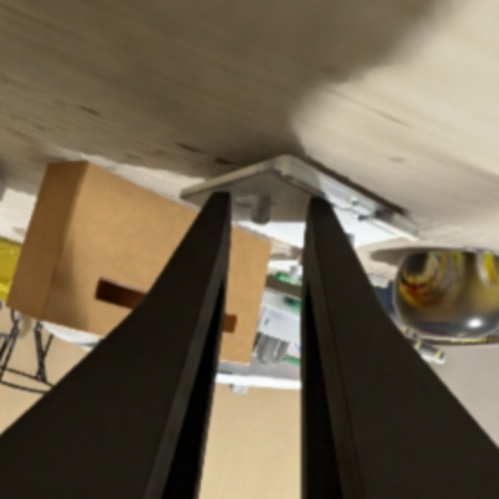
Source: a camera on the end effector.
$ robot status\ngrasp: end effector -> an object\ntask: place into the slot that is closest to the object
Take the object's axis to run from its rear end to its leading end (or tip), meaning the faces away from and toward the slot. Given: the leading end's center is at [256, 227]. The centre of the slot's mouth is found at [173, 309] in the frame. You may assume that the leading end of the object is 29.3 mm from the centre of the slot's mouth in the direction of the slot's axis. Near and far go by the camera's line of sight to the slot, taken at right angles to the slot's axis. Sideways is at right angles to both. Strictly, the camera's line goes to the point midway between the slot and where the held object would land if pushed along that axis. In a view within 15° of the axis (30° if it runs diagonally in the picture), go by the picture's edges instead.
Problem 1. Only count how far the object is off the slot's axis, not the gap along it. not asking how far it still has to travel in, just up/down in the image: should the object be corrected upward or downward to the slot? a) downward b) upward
a

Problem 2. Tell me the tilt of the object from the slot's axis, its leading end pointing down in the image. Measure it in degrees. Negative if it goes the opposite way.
+9

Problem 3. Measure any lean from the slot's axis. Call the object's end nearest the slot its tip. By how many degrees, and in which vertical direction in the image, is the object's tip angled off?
9° down

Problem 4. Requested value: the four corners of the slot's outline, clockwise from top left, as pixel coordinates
[99, 275], [237, 315], [234, 334], [93, 298]

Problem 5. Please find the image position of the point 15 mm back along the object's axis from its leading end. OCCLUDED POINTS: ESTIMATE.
[313, 214]

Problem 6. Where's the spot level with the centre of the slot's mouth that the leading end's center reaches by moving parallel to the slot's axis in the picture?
[166, 225]

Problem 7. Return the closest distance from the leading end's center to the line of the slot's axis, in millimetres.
21
